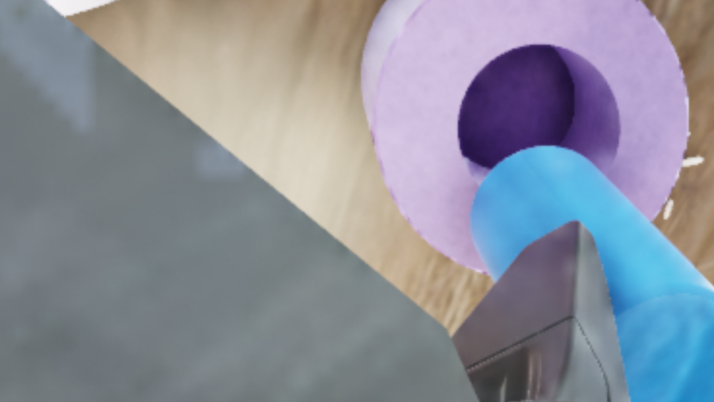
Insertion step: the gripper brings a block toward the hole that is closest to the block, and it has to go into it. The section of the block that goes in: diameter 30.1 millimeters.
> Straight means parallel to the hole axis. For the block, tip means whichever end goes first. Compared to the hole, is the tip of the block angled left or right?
Left.
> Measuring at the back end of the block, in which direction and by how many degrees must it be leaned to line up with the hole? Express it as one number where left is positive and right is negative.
+4°
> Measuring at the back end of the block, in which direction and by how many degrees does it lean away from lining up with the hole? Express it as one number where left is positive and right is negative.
-4°
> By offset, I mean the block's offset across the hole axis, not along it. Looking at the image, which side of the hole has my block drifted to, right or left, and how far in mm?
Left, 2 mm
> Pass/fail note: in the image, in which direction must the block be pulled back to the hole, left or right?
Right
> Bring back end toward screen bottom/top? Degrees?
Toward screen top, 8°
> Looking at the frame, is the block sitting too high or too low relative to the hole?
Too low
